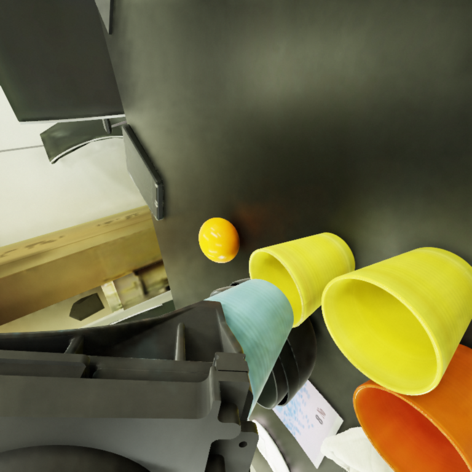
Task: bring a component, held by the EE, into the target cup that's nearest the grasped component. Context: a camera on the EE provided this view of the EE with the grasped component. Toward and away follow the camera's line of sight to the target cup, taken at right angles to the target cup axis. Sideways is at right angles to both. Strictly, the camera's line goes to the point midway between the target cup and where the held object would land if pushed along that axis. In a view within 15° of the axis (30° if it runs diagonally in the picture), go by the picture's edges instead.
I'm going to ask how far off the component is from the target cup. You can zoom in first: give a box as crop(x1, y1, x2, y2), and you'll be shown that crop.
crop(180, 180, 370, 370)
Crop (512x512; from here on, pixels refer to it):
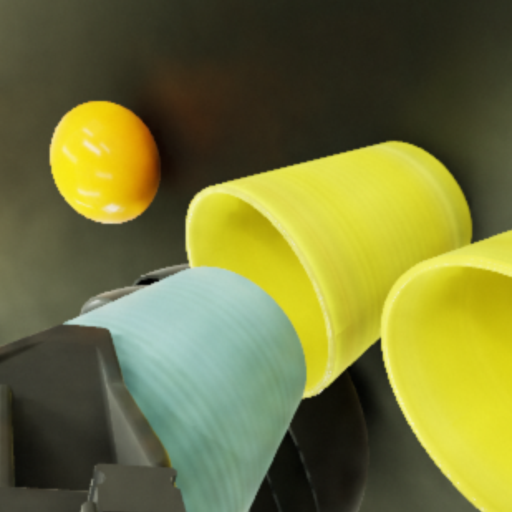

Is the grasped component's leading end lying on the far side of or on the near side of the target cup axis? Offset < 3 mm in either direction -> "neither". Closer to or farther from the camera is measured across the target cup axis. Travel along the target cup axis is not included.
Near side

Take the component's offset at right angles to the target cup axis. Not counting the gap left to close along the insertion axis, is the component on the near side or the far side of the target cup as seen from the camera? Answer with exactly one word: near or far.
near

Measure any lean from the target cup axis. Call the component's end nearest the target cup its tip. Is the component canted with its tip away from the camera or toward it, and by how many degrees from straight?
Tip away from the camera, 22°

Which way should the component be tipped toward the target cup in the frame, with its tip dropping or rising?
dropping

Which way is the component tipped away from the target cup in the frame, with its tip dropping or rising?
rising

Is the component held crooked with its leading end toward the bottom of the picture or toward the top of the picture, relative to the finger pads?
Up

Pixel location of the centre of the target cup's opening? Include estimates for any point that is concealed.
[250, 292]

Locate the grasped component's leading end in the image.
[228, 345]

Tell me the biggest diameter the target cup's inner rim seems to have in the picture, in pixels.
219 px

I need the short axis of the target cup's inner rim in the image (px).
103 px

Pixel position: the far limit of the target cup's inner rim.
[211, 315]

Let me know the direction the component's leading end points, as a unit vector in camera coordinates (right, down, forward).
[0.58, -0.28, 0.77]

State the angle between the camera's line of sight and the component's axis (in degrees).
44°

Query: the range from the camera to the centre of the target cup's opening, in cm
25.9 cm

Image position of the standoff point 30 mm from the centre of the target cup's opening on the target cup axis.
[179, 329]

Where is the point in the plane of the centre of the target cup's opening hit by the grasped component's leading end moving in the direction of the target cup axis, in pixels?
[280, 315]

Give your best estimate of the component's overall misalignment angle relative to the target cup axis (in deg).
24°
